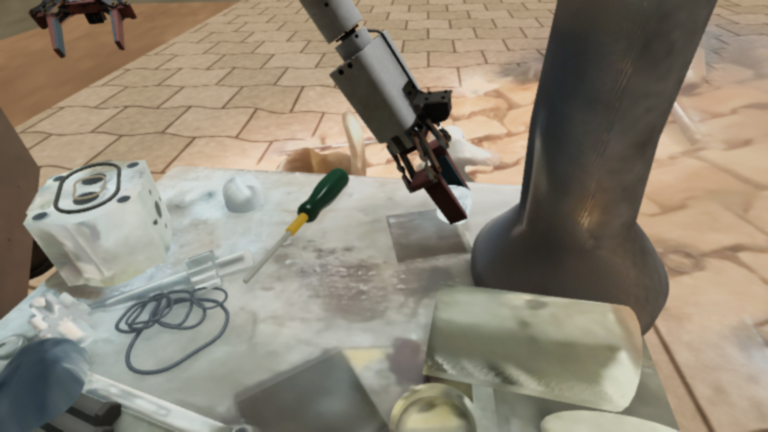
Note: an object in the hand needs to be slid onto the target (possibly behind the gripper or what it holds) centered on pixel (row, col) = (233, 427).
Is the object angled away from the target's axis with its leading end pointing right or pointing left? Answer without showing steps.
left

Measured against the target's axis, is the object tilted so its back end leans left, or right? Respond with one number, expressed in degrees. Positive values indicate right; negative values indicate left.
4

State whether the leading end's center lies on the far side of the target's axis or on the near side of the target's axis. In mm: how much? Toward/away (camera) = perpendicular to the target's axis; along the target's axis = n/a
far side, 27 mm

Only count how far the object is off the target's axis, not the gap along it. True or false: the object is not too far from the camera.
False
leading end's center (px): x=452, y=213
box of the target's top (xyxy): [385, 206, 475, 264]
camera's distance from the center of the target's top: 46.8 cm
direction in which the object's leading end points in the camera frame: [-0.03, 0.79, 0.62]
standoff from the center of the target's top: 10 mm
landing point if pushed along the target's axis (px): x=452, y=220
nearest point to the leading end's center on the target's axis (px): x=427, y=226
